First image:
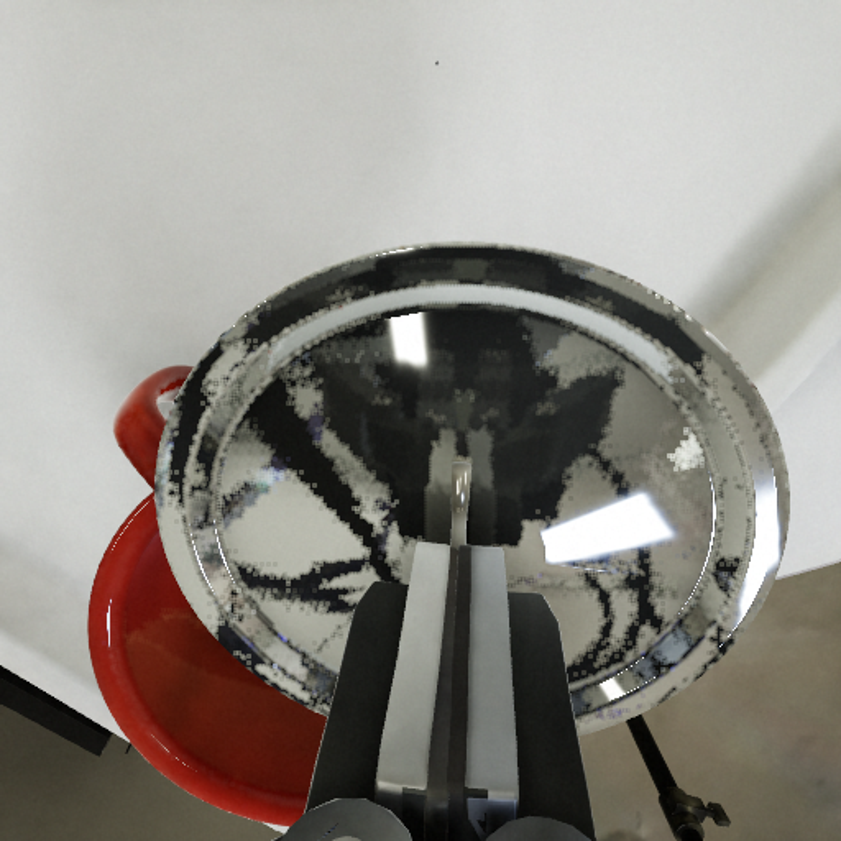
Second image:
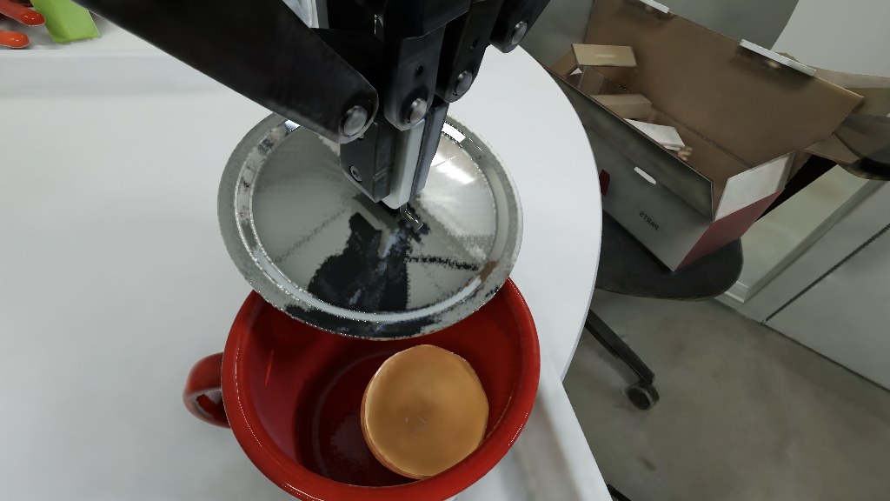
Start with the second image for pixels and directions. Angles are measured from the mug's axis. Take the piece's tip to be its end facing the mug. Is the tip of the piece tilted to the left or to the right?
The tip is tilted to the left.
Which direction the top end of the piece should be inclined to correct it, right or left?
It should be inclined to the left.
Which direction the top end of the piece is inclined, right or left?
It is inclined to the right.
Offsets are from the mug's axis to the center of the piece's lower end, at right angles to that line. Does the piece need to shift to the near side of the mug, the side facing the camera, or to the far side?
near
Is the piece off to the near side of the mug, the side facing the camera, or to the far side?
far
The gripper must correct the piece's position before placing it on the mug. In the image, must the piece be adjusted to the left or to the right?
To the right
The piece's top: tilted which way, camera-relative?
Toward the camera.
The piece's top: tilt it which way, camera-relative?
Away from the camera.
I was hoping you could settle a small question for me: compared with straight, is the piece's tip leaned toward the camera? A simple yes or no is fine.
No
